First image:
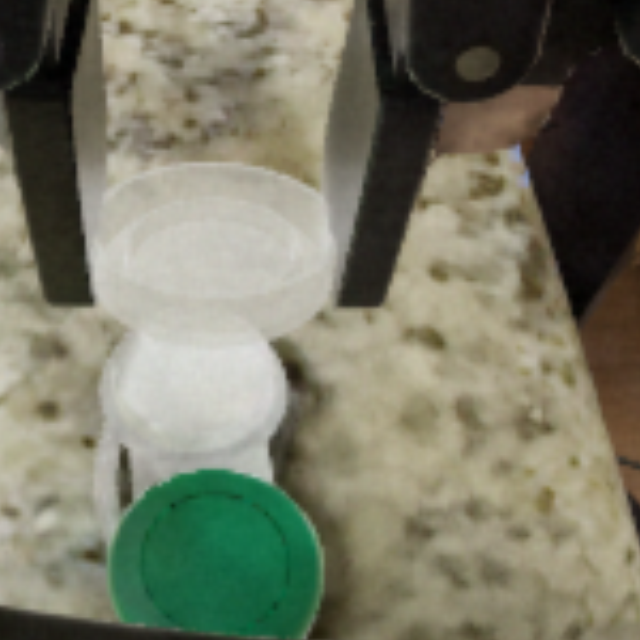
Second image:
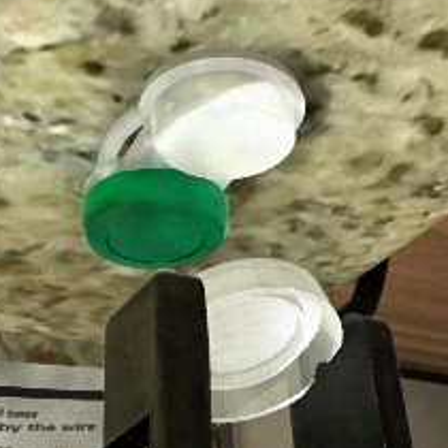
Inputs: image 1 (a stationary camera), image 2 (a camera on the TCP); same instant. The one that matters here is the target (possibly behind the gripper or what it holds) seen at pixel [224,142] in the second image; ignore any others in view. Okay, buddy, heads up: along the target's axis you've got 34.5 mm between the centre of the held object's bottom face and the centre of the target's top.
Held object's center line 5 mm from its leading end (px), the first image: (213, 236)
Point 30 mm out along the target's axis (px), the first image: (194, 258)
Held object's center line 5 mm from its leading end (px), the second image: (243, 349)
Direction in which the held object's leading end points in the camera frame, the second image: [-0.20, -0.59, 0.78]
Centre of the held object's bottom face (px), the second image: (236, 326)
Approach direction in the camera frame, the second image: [-0.04, -0.82, 0.58]
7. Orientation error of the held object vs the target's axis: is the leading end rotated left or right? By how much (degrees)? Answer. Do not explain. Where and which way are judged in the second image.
11° left
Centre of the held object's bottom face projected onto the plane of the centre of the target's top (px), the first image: (209, 395)
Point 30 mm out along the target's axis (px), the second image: (237, 287)
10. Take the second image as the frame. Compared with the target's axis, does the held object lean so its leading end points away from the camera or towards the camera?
Away
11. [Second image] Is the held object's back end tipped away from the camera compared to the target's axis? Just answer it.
No
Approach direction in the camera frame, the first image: [-0.25, 0.59, 0.77]
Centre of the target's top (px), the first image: (193, 367)
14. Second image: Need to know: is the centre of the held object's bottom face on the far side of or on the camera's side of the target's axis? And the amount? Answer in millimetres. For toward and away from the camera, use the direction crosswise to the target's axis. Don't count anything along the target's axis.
6 mm to the far side
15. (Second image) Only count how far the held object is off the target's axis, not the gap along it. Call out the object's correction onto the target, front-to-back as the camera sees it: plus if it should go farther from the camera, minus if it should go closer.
-6 mm
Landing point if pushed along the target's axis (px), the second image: (222, 160)
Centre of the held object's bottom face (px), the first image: (212, 269)
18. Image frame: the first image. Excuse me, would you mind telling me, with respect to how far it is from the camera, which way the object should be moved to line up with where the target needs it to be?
Farther from the camera
